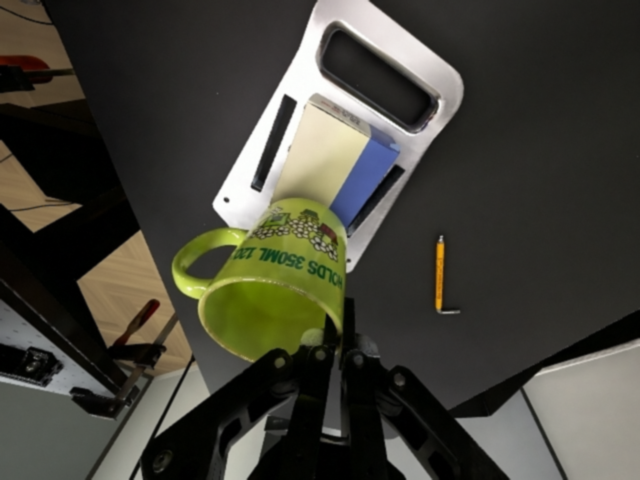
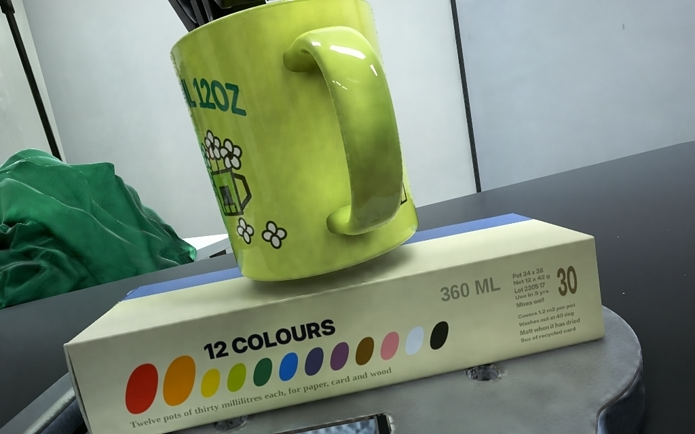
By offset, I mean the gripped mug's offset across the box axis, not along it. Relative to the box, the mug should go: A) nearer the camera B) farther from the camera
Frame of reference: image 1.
A
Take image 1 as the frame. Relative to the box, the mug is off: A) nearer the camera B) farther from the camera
B
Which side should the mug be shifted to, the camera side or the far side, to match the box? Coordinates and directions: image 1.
The camera side, 1 mm.
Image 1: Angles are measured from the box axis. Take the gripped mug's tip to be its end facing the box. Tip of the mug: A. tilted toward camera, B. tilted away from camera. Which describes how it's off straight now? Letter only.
B
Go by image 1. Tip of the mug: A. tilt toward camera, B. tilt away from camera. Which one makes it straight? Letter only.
A
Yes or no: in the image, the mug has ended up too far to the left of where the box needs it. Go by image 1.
No
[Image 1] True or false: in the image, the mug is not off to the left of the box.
True
